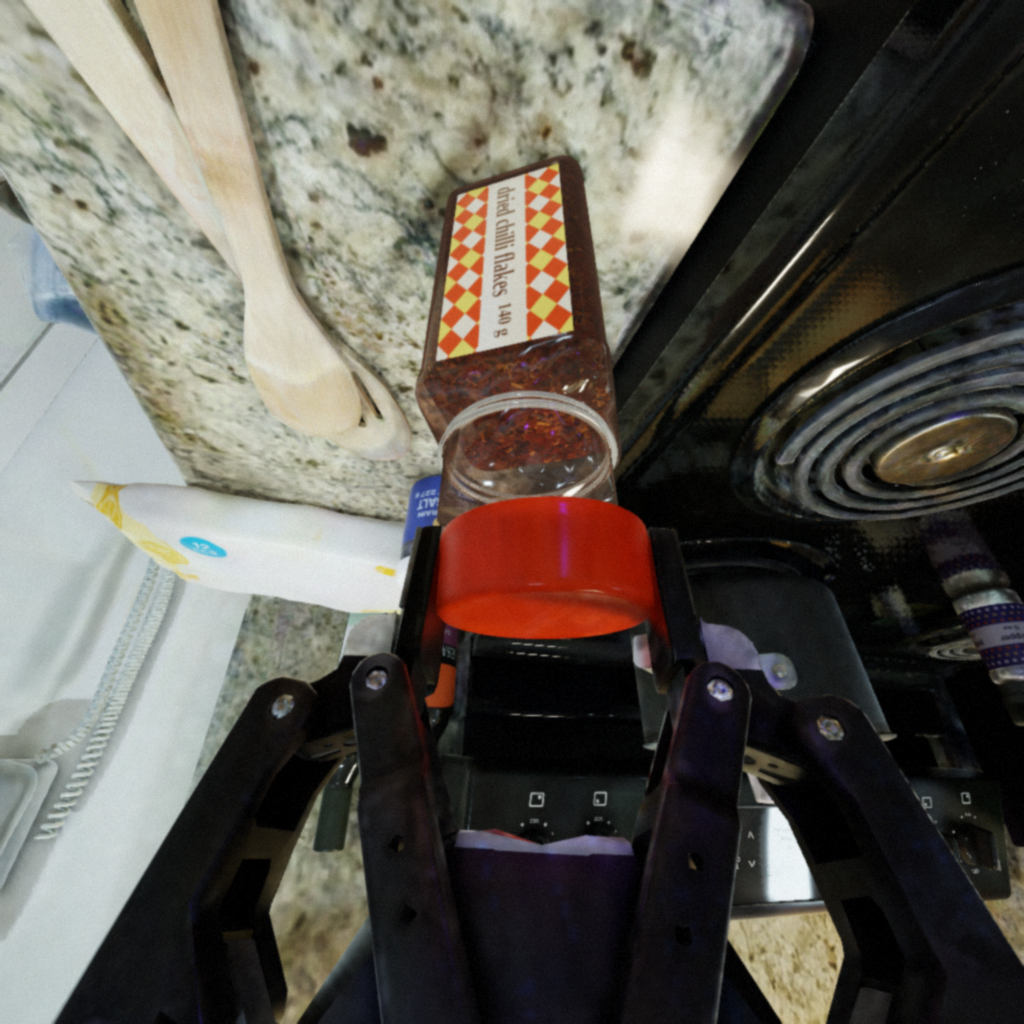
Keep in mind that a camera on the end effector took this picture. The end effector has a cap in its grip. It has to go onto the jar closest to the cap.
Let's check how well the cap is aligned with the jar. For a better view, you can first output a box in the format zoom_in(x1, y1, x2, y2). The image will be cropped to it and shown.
zoom_in(290, 370, 670, 750)
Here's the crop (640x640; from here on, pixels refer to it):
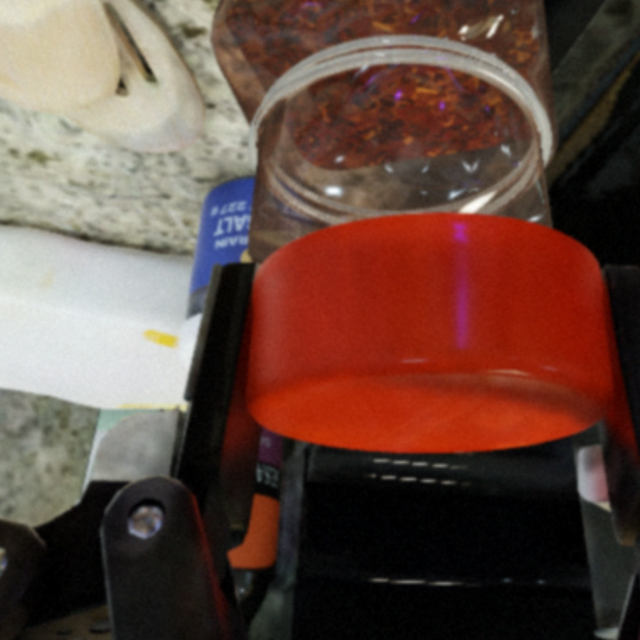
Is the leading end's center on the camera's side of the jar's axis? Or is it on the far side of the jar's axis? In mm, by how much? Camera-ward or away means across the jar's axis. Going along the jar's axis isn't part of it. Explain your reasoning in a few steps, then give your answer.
Leading end at [424, 288], jar at [399, 258]
Gap along the axis ≈ 4.4 mm
Pushed straight on, it lands at [424, 265]
Its miss has a component of 7.0 px away from the camera
Scale that way ≈ 2.86 px/mm
Offset = 7.0 / 2.86 = 2.4 mm
=> Far side, 2.4 mm
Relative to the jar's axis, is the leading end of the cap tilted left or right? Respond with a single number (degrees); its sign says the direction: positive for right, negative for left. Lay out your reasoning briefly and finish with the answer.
Leading end at [424, 288]
20 mm back along its center line: [426, 408]
If it were straight, that would be at [428, 405]
The difference has a component of 1.0 px left
At about 6.51 px/mm, that's 1.0 / 6.51 = 0.2 mm
Its tail end leans asin(0.2 / 20) = 1° that way, so its leading end points right
=> +1
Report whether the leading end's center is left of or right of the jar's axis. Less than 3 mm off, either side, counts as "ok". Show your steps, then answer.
Leading end at [424, 288], jar at [399, 258]
Gap along the axis ≈ 4.4 mm
Pushed straight on, it lands at [424, 265]
Its miss has a component of 24.1 px right
Scale that way ≈ 5.95 px/mm
Offset = 24.1 / 5.95 = 4.1 mm
=> Right
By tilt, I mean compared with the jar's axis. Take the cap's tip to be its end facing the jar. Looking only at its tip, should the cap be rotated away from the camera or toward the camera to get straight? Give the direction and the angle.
Away from the camera, 4°
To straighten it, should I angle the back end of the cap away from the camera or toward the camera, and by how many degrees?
Toward the camera, 4 degrees
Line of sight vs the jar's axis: 61 degrees
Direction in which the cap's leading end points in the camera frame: [0.01, -0.90, 0.44]
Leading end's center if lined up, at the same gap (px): [400, 282]
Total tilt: 4 degrees
